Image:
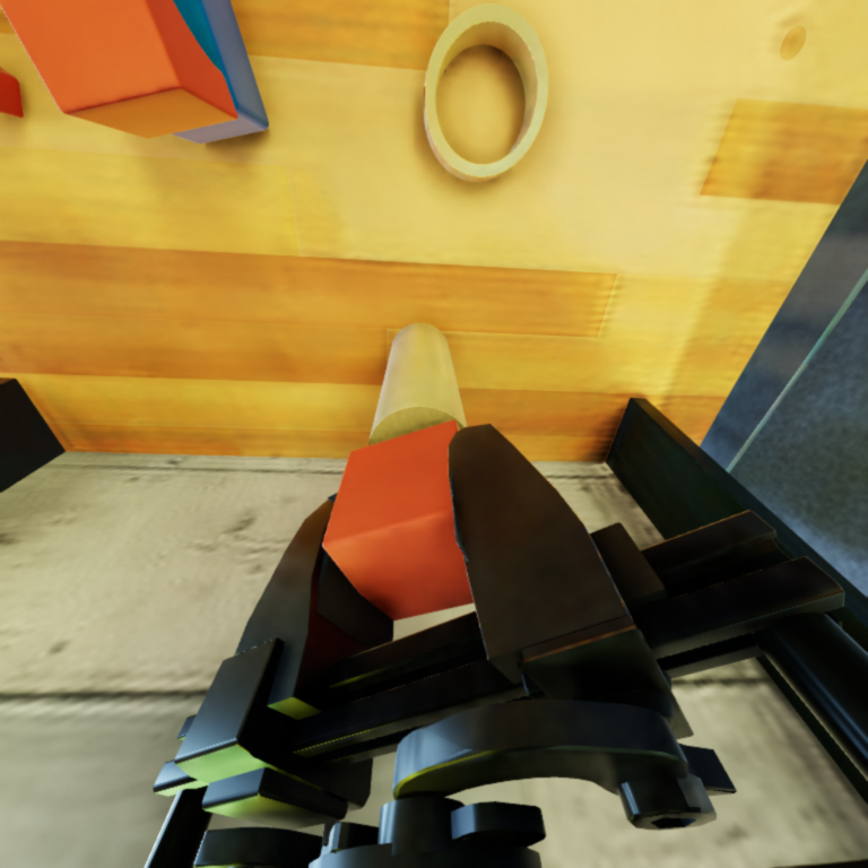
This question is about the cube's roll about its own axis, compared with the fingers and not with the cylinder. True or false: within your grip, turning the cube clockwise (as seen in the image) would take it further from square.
True
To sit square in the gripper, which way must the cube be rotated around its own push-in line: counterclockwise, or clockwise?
It must be rotated counterclockwise, by 13 degrees.
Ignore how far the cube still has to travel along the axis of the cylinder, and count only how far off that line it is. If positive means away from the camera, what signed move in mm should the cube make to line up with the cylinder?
-5.1 mm
